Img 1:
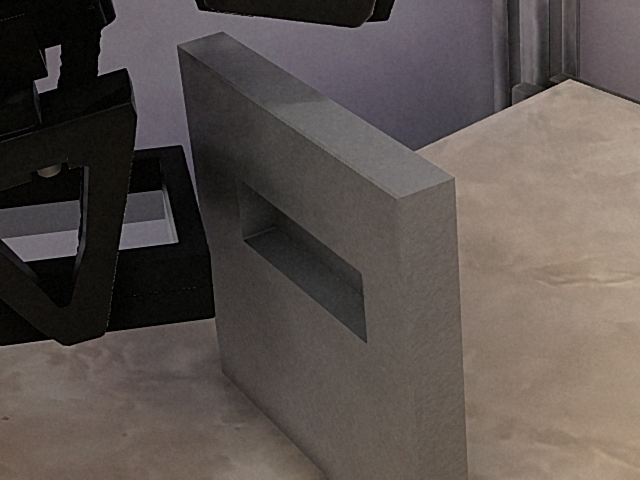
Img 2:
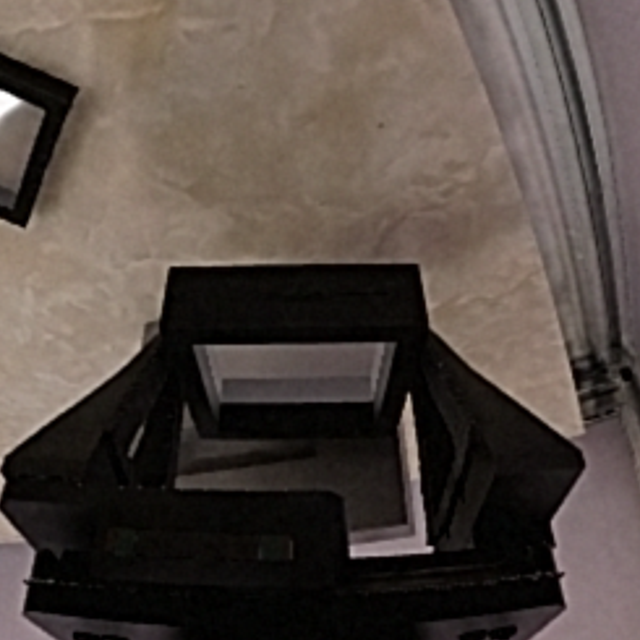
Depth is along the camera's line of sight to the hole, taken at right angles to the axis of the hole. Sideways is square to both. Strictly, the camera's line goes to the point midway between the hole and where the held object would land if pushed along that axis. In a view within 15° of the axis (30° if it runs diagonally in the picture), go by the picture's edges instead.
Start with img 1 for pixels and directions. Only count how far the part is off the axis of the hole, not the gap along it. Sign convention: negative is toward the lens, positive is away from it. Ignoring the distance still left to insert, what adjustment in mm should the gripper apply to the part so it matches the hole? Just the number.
-28.0

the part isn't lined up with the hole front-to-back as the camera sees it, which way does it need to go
forward, toward the camera

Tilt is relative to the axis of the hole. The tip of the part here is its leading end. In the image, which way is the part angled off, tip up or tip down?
Tip down

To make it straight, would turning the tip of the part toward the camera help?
No

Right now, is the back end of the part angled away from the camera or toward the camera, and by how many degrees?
Away from the camera, 16 degrees

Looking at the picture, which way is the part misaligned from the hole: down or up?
Up

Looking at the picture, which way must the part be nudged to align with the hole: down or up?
Down

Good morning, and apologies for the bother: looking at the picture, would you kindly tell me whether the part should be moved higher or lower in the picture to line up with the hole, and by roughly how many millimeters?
Lower, by 17.7 mm
